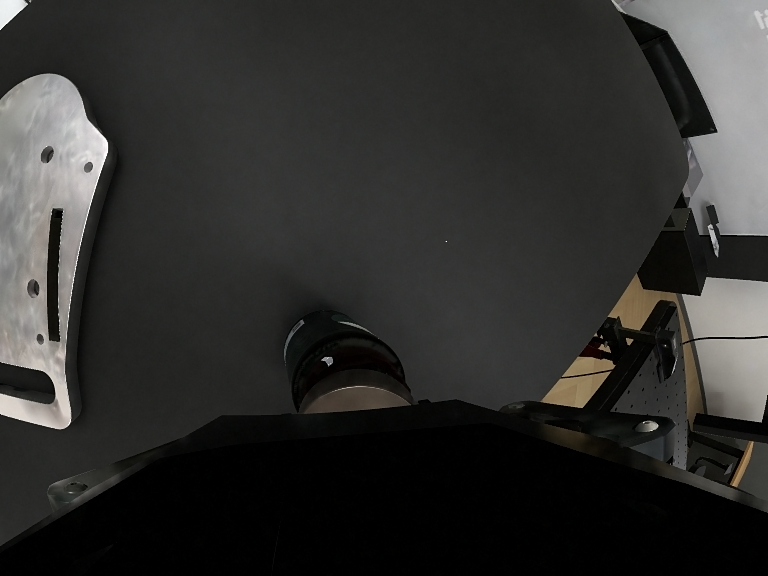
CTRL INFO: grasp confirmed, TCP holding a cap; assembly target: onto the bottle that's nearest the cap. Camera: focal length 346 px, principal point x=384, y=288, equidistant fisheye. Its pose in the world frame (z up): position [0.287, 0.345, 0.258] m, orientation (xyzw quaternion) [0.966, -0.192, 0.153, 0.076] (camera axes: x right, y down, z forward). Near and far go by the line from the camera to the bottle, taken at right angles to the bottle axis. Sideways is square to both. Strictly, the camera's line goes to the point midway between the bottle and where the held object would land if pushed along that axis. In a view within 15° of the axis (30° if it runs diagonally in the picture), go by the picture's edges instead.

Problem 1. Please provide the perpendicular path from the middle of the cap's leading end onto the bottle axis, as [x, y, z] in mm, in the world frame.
[5.8, 0.3, 0.0]
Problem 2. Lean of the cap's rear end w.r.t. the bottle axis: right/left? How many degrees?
12 degrees left
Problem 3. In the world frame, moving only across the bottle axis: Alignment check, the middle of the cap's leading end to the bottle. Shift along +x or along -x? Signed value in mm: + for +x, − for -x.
5.8
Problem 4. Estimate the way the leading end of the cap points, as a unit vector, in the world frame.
[0.22, -0.04, -0.98]
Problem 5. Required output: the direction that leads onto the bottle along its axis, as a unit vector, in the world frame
[0.00, 0.00, -1.00]
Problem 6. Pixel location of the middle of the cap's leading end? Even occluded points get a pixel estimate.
x=358, y=424
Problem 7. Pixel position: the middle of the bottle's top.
x=364, y=410
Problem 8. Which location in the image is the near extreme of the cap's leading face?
x=328, y=375
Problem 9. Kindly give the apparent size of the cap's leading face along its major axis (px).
121
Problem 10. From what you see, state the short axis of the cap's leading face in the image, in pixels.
102
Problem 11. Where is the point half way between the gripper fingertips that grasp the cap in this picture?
x=359, y=429
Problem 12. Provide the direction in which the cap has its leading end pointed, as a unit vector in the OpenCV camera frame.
[-0.11, -0.13, 0.99]
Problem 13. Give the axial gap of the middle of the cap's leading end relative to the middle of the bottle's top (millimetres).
7.9
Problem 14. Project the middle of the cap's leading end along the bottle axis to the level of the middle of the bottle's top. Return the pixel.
x=354, y=416
